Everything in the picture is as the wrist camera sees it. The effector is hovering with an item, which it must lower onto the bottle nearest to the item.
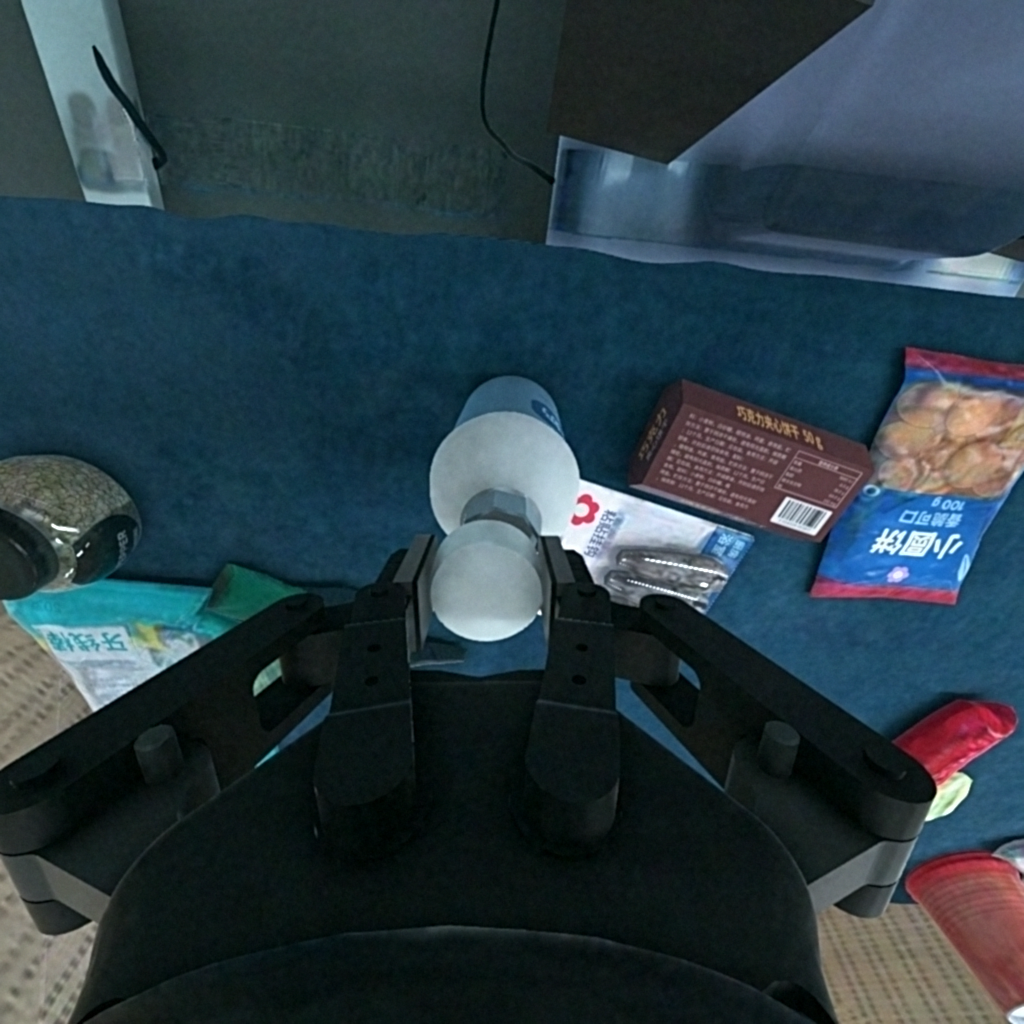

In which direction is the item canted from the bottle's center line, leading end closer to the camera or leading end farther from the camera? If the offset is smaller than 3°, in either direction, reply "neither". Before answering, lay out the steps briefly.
Leading end at [487, 568]
10 mm back along its center line: [486, 583]
If it were straight, that would be at [484, 586]
The difference has a component of 3.1 px closer to the camera
At about 2.49 px/mm, that's 3.1 / 2.49 = 1.2 mm
Its rear end leans asin(1.2 / 10) = 7° that way, so its leading end points farther from the camera
Answer: farther

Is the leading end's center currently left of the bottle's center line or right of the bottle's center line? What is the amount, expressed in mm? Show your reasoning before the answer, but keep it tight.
Leading end at [487, 568], bottle at [499, 544]
Gap along the axis ≈ 10.4 mm
Pushed straight on, it lands at [489, 551]
Its miss has a component of 8.9 px left
Scale that way ≈ 2.76 px/mm
Offset = 8.9 / 2.76 = 3.2 mm
Answer: 3.2 mm left

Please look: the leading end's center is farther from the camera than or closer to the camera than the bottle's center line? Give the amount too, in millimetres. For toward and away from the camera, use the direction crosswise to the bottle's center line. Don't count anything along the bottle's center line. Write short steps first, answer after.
Leading end at [487, 568], bottle at [499, 544]
Gap along the axis ≈ 10.4 mm
Pushed straight on, it lands at [489, 551]
Its miss has a component of 8.8 px farther from the camera
Scale that way ≈ 2.33 px/mm
Offset = 8.8 / 2.33 = 3.8 mm
Answer: 3.8 mm farther

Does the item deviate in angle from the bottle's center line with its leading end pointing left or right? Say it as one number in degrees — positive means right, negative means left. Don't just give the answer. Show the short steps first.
Leading end at [487, 568]
10 mm back along its center line: [486, 583]
If it were straight, that would be at [484, 586]
The difference has a component of 1.6 px right
At about 3.1 px/mm, that's 1.6 / 3.1 = 0.5 mm
Its rear end leans asin(0.5 / 10) = 3° that way, so its leading end points left
Answer: -3
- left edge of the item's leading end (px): [434, 564]
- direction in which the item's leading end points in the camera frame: [-0.04, -0.36, 0.93]
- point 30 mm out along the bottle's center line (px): [494, 597]
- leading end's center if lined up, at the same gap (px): [497, 560]
